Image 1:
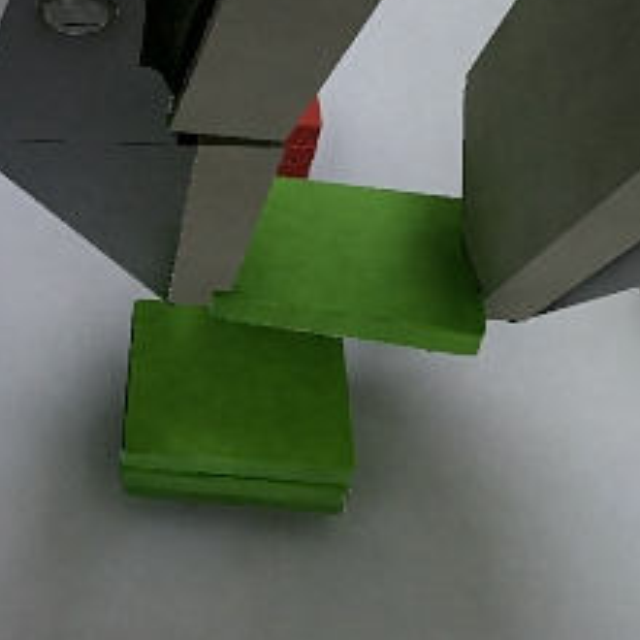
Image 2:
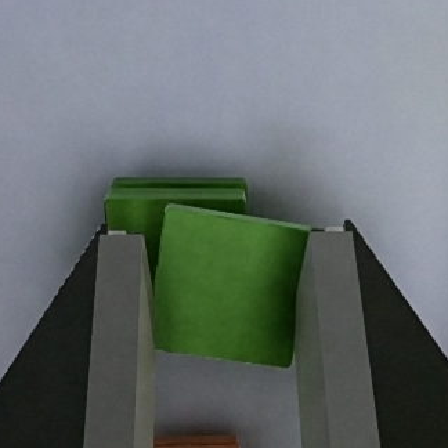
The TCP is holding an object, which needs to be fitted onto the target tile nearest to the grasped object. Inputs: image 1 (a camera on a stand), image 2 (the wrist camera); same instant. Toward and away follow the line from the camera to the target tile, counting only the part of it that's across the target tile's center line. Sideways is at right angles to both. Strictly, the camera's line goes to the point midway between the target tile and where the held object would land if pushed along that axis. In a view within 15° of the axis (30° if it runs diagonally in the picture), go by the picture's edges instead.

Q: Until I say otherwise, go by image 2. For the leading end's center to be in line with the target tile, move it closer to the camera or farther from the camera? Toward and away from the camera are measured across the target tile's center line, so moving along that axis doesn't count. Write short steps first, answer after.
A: Image 2: leading end at (230, 286), target tile at (176, 262)
Image 1: leading end at (347, 267), target tile at (236, 376)
Let g be the gap along the axis, d the offset away from image 2's camera, and s the offset to the right in image 2
s ≈ 9.7 mm
In image 2 it looks 3.5 mm out along the axis: 0.47 g + 0.88 d - 0.07 s = 3.5
In image 1 it looks 13.5 mm out along the axis: 0.7 g - 0.7 d + 0.11 s = 13.5
Solving: g = 14.7 mm, d = -3.1 mm
So: farther
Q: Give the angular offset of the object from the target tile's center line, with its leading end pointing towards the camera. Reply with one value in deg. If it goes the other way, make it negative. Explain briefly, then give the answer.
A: Leading end at (230, 286)
10 mm back along its center line: (232, 311)
If it were straight, that would be at (233, 317)
The difference has a component of 6.0 px closer to the camera
At about 5.36 px/mm, that's 6.0 / 5.36 = 1.1 mm
Its back end leans asin(1.1 / 10) = 6° that way, so its leading end points farther from the camera
So: -6
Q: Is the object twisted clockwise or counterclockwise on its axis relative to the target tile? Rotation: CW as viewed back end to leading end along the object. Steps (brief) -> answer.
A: Across its leading end, its midline runs from (155, 274) to (304, 297)
Matched to the target tile, that would run from (155, 286) to (305, 286)
So it's rolled about 9° clockwise
So: clockwise
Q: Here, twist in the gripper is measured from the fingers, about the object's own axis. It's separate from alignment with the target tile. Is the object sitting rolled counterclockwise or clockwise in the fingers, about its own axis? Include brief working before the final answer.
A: Across its leading end, its midline runs from (155, 274) to (304, 297)
Square in the fingers, that would run from (155, 287) to (305, 285)
So it's rolled about 10° clockwise
So: clockwise
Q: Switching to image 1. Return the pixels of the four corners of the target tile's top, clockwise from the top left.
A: (132, 296), (341, 309), (359, 471), (119, 451)
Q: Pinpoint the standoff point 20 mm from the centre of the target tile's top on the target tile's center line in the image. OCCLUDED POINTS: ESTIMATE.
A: (264, 241)
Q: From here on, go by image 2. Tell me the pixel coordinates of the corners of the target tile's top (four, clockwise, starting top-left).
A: (102, 198), (246, 198), (243, 319), (113, 320)
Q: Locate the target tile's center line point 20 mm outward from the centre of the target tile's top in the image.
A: (173, 319)
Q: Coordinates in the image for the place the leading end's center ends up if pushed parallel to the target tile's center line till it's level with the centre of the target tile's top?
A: (227, 247)
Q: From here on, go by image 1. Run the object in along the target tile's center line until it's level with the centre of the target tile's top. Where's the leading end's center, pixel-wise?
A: (319, 363)
